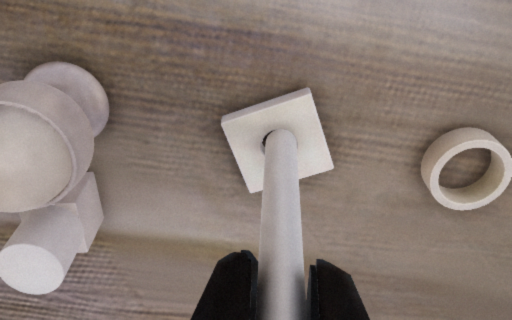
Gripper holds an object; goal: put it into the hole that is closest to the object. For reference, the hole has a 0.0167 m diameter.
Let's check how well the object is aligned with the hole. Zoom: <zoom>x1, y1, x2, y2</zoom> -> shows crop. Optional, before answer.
<zoom>220, 100, 340, 220</zoom>
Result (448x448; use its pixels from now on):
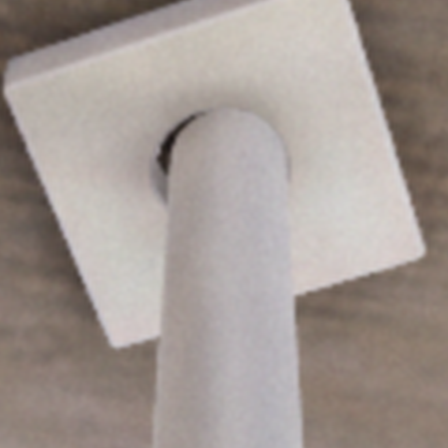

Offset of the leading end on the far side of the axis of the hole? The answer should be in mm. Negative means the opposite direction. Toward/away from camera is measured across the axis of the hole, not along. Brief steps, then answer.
Leading end at [227, 160], hole at [220, 171]
Gap along the axis ≈ 3.4 mm
Pushed straight in, it lands at [226, 148]
Its miss has a component of 21.7 px nearer to the camera
Scale that way ≈ 6.81 px/mm
Offset = 21.7 / 6.81 = 3.2 mm
Answer: -3.2
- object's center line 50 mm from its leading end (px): [234, 378]
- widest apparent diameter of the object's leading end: 115 px
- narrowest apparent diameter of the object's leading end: 101 px
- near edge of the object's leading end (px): [221, 108]
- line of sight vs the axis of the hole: 27°
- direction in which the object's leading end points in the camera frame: [0.03, -0.49, 0.87]
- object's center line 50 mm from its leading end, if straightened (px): [253, 374]
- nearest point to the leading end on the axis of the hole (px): [221, 182]
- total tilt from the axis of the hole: 2°
